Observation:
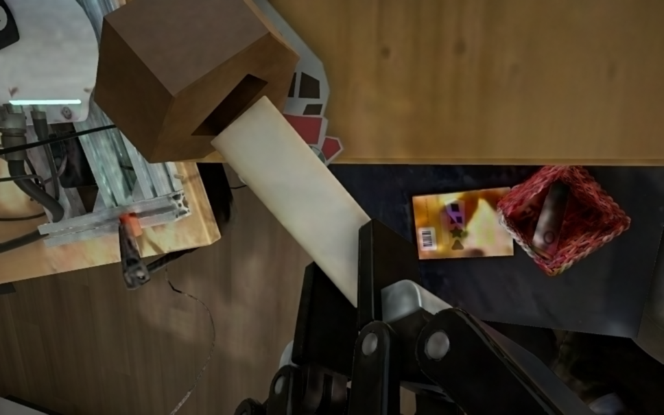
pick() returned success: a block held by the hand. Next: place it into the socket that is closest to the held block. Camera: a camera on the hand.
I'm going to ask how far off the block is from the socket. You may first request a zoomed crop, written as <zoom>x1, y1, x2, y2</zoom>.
<zoom>130, 40, 410, 320</zoom>
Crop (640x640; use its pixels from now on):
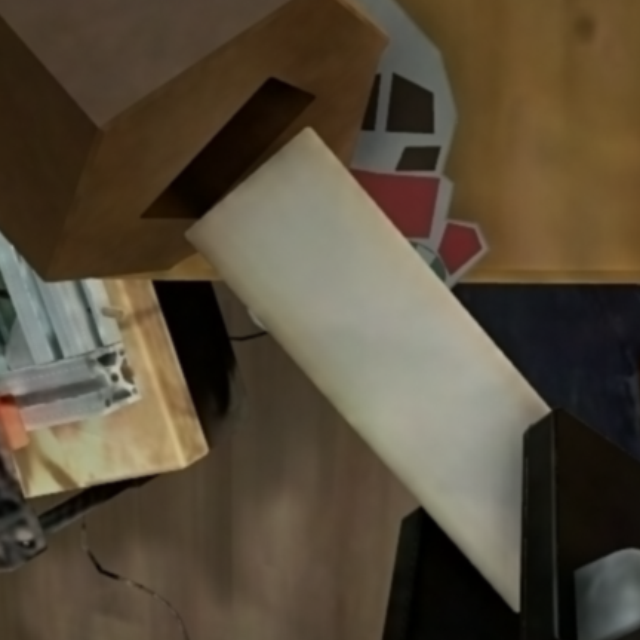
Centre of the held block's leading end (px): (254, 187)
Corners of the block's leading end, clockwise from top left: (181, 233), (308, 123), (320, 145), (207, 243)
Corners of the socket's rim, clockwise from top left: (270, 75), (317, 96), (199, 218), (137, 218)
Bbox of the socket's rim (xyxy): [137, 75, 317, 218]
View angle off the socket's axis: 70°
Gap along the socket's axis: 6 mm
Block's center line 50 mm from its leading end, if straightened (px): (469, 434)
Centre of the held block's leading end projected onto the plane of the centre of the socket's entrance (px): (229, 157)
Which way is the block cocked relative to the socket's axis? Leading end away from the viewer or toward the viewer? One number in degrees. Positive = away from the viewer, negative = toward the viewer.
-3
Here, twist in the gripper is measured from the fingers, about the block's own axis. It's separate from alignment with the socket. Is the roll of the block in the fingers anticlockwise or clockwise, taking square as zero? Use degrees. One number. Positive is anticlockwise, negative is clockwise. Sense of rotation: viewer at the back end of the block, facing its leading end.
-33
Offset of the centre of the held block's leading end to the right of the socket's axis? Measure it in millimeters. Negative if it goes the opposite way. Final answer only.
-1
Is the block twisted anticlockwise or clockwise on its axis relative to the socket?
Clockwise
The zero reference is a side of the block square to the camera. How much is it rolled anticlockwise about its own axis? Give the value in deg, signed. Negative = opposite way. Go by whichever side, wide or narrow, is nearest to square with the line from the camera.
+3
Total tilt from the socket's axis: 3°
